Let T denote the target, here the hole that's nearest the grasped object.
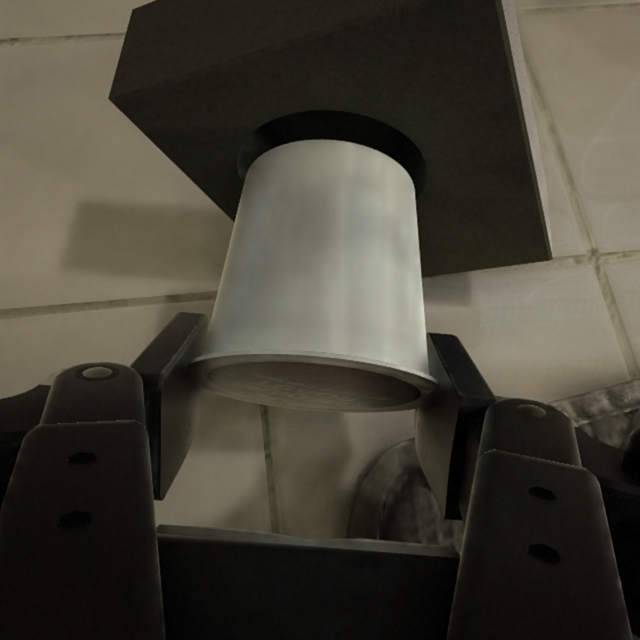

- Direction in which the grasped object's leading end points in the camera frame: [0.08, -0.95, 0.31]
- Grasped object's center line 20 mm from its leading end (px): [323, 270]
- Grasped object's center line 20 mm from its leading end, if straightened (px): [323, 267]
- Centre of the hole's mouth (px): [331, 176]
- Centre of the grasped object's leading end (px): [330, 185]
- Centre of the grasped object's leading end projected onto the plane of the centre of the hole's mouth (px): [331, 175]
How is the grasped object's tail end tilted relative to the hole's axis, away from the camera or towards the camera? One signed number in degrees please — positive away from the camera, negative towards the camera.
5
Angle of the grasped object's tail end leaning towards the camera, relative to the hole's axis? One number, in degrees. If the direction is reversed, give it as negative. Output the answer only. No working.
-5
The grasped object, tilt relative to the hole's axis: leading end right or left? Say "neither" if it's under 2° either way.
neither
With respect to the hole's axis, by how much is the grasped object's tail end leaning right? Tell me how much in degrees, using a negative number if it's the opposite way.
0
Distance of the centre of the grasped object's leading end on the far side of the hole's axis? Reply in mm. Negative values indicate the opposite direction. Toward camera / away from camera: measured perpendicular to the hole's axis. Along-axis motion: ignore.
0
